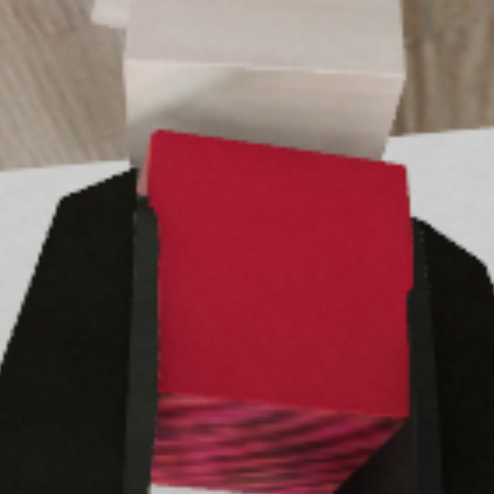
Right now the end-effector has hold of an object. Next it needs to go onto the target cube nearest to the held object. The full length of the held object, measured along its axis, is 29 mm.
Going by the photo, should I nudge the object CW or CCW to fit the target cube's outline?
Nudge it 10° CCW.
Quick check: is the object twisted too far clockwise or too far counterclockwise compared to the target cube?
clockwise
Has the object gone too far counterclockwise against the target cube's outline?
No
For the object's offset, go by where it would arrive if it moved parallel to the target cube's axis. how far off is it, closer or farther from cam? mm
farther, 5.9 mm
